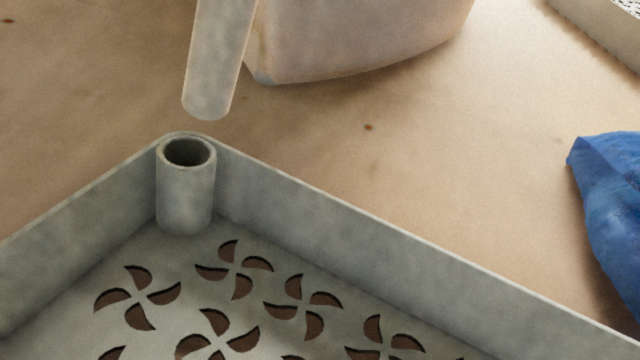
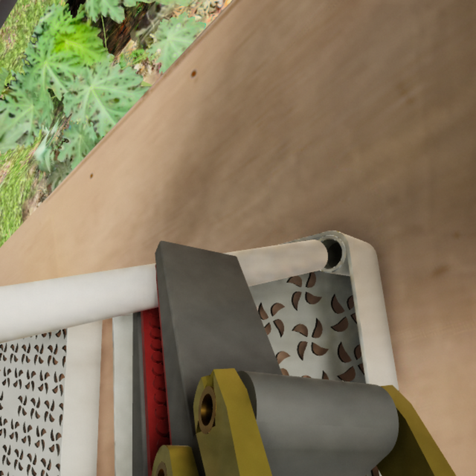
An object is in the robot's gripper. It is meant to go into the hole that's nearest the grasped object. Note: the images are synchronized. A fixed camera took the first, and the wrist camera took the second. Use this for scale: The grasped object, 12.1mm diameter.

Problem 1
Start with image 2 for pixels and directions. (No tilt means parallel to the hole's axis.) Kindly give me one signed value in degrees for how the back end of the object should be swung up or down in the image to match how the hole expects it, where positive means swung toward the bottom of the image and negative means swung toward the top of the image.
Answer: -13°
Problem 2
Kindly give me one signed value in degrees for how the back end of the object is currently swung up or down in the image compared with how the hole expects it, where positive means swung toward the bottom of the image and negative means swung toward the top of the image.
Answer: +13°
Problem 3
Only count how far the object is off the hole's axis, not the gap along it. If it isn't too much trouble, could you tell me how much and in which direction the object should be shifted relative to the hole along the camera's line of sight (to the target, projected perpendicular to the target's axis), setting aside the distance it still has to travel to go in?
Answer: 4 mm away from the camera
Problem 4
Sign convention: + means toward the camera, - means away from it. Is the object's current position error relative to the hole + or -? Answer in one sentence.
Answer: The error is +.
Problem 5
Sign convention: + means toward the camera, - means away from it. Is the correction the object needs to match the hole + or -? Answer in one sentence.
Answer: The correction is -.
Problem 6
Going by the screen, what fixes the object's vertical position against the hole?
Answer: Bring it higher
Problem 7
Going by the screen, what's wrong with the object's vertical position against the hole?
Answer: It's low
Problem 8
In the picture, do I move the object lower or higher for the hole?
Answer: Move it higher in the picture.
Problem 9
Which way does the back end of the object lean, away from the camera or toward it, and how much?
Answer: Away from the camera, 2 degrees.
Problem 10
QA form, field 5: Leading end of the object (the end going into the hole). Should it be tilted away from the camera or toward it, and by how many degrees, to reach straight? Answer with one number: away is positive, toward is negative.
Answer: 2°
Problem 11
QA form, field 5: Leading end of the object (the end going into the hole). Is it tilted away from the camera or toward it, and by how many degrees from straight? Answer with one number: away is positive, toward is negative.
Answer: -2°
